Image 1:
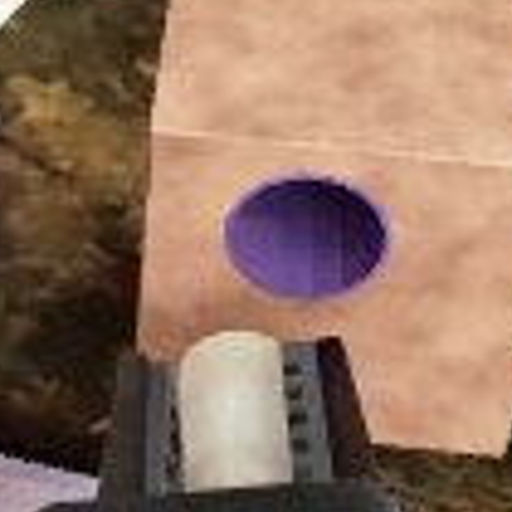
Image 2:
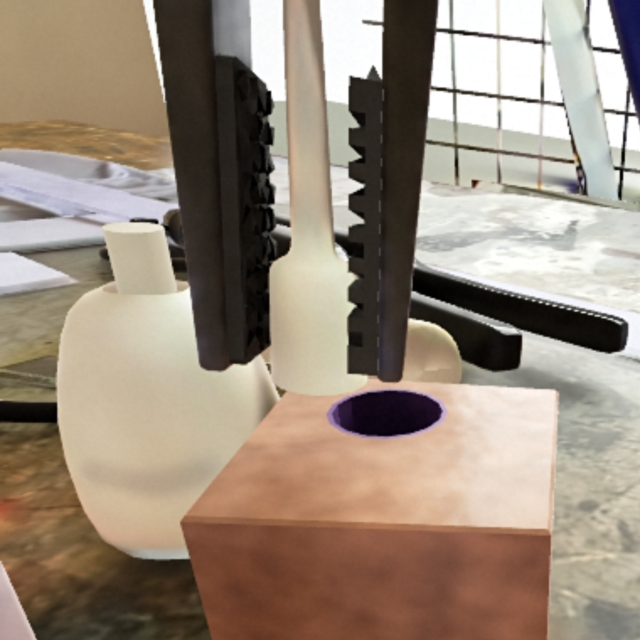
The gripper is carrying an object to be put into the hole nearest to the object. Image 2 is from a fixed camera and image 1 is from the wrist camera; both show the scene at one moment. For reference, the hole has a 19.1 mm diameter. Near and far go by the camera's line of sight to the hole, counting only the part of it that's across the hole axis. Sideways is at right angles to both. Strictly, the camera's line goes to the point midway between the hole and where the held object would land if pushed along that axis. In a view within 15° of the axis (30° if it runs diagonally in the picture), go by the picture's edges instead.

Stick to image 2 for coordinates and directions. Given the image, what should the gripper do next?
Tilt the object's back end 4° left, pivoting on its leading end. Move the object 10.3 mm right and 9.5 mm to the far side. Then slide it straight in.
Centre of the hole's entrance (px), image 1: (307,238)
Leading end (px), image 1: (237,374)
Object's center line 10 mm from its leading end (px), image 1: (240,443)
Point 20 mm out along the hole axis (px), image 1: (308,369)
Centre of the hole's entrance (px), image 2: (388,412)
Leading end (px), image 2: (320,378)
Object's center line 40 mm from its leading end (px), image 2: (307,104)
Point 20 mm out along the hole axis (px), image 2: (379,306)
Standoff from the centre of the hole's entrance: 11.4 mm
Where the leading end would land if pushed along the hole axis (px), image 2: (328,440)
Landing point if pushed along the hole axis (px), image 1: (240,302)

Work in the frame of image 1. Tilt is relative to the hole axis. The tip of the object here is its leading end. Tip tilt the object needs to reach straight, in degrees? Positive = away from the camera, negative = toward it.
-3°
